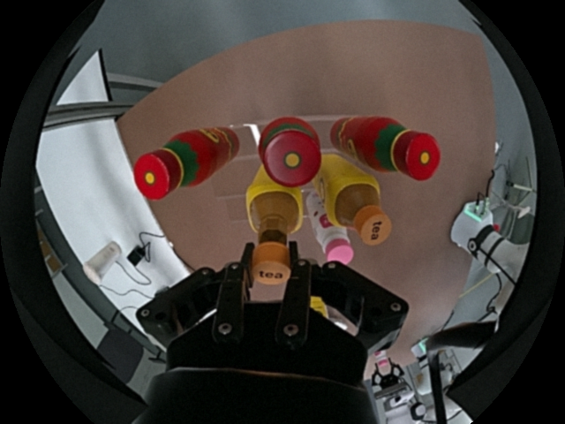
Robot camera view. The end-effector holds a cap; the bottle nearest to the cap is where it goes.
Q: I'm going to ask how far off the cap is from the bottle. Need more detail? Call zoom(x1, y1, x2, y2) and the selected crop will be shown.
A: zoom(230, 190, 330, 290)
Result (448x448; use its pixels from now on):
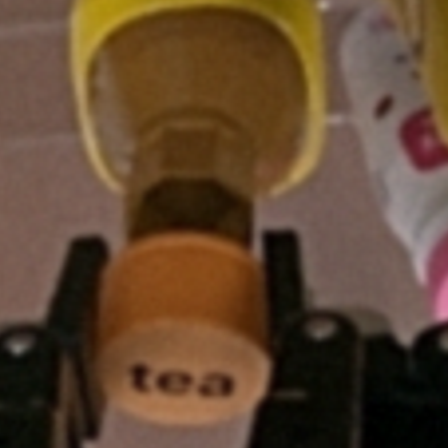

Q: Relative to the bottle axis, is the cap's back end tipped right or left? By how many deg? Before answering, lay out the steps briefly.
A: Leading end at (186, 286)
20 mm back along its center line: (183, 375)
If it were straight, that would be at (180, 359)
The difference has a component of 4.3 px right
At about 5.98 px/mm, that's 4.3 / 5.98 = 0.7 mm
Its back end leans asin(0.7 / 20) = 2° that way, so its leading end points left
Answer: right, 2°

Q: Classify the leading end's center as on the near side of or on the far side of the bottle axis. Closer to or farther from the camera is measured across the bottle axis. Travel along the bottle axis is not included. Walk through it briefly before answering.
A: Leading end at (186, 286), bottle at (188, 225)
Gap along the axis ≈ 7.3 mm
Pushed straight on, it lands at (187, 263)
Its miss has a component of 37.3 px to the far side
Scale that way ≈ 4.31 px/mm
Offset = 37.3 / 4.31 = 8.7 mm
Answer: far side

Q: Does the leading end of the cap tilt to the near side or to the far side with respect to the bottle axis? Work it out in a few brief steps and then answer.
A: If it were straight, the cap would be seen about 38° from end-on
It's seen about 50° from end-on
Its back end leans 50 - 38 = 12° to the far side, so its leading end points to the near side
Answer: near side
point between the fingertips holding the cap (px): (188, 283)
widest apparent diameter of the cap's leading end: 169 px
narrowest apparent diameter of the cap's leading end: 109 px
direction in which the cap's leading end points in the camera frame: [-0.02, -0.61, 0.80]
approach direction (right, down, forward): [0.00, -0.43, 0.90]
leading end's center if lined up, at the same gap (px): (186, 248)
